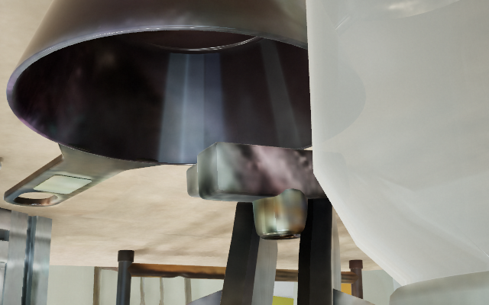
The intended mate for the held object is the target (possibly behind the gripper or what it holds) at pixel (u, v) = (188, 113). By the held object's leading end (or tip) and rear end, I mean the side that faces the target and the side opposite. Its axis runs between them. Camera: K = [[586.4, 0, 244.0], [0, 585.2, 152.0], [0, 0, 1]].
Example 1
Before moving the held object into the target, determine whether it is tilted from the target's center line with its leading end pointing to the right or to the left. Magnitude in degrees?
3.0 degrees left

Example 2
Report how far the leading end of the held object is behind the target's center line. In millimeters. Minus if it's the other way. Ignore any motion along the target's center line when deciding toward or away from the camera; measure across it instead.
-0.8

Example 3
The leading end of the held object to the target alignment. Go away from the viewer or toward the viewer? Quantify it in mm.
0.8 mm away

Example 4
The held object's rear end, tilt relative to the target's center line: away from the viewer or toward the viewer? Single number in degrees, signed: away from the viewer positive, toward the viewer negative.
2.6

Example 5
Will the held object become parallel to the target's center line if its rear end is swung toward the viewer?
Yes

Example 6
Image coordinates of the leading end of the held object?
[261, 159]

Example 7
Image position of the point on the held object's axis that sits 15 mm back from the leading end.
[267, 218]

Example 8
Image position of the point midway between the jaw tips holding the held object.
[290, 222]

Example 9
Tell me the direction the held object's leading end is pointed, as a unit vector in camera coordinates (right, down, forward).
[-0.08, -0.96, 0.27]

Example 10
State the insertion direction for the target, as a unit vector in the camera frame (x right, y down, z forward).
[-0.03, -0.95, 0.31]

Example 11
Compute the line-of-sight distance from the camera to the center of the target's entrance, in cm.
15.4 cm

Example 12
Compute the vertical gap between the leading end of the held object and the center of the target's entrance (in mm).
13.1

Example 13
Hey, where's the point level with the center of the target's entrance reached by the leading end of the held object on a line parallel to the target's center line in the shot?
[260, 111]
